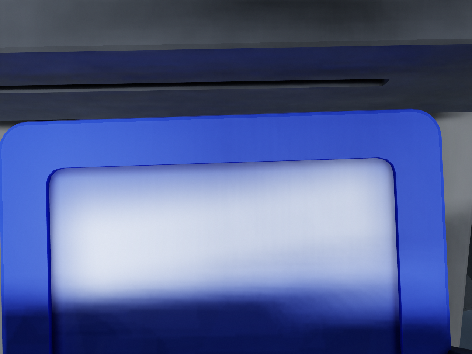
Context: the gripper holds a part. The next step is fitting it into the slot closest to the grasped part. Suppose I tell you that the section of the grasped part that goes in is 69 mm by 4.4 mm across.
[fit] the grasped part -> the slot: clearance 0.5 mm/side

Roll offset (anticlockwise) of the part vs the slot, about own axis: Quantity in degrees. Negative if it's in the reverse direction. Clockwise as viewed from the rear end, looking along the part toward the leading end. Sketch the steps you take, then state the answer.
Across its leading end, its midline runs from [10, 123] to [429, 109]
Matched to the slot, that would run from [9, 122] to [428, 109]
So it's rolled about 1° anticlockwise
Final answer: +1
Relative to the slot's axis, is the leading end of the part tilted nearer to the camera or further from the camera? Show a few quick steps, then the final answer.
Leading end at [218, 116]
30 mm back along its center line: [224, 306]
If it were straight, that would be at [221, 307]
The difference has a component of 1.0 px further from the camera
At about 1.05 px/mm, that's 1.0 / 1.05 = 1.0 mm
Its rear end leans asin(1.0 / 30) = 2° that way, so its leading end points nearer to the camera
Final answer: Nearer
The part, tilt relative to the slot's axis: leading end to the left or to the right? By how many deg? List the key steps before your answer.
Leading end at [218, 116]
30 mm back along its center line: [224, 306]
If it were straight, that would be at [221, 307]
The difference has a component of 3.1 px to the right
At about 6.42 px/mm, that's 3.1 / 6.42 = 0.5 mm
Its rear end leans asin(0.5 / 30) = 1° that way, so its leading end points to the left
Final answer: Left, 1°
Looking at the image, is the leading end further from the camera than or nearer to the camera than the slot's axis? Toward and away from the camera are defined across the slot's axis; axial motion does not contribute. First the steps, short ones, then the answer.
Leading end at [218, 116], slot at [181, 86]
Gap along the axis ≈ 6.4 mm
Pushed straight in, it lands at [218, 76]
Its miss has a component of 9.9 px nearer to the camera
Scale that way ≈ 1.44 px/mm
Offset = 9.9 / 1.44 = 6.9 mm
Final answer: Nearer
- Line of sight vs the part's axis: 82°
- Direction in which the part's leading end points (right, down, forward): [-0.03, -1.00, 0.04]
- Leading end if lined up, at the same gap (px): [181, 123]
